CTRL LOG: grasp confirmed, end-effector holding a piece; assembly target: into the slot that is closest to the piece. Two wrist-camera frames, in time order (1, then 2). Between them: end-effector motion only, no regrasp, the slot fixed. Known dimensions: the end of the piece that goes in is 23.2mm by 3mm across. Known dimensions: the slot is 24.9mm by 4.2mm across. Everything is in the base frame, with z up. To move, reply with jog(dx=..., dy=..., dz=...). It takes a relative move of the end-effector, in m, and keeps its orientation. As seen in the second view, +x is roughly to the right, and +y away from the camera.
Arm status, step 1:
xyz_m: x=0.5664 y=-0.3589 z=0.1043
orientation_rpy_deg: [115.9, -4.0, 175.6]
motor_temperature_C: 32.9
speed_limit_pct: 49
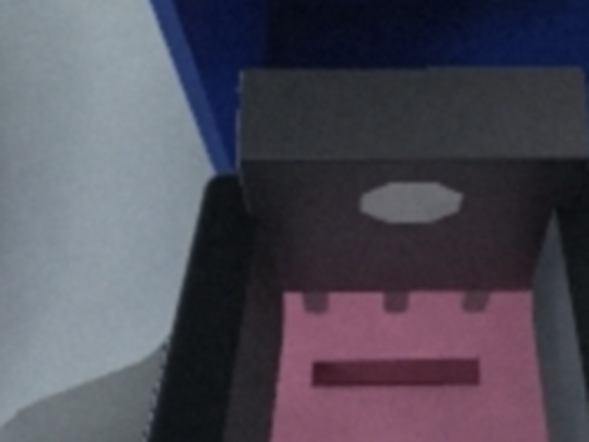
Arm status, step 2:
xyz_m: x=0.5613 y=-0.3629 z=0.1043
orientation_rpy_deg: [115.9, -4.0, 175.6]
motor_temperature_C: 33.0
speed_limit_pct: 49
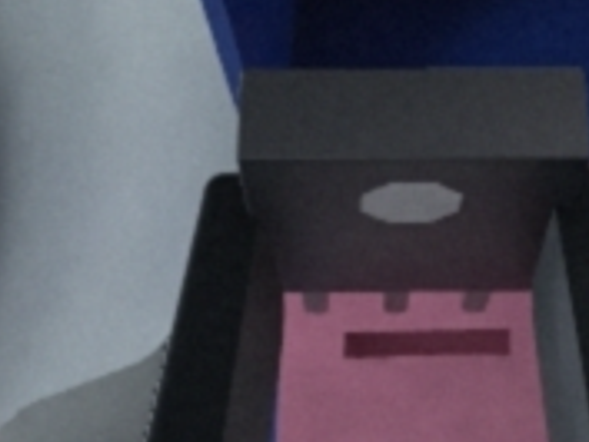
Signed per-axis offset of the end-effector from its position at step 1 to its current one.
x=-0.0051 y=-0.0040 z=0.0000
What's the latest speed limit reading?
49%
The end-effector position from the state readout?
x=0.5613 y=-0.3629 z=0.1043
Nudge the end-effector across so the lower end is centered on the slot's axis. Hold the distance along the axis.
jog(dx=0.0032, dy=0.0015, dz=0.0000)
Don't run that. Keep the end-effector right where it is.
jog(dx=0.0000, dy=0.0000, dz=0.0000)
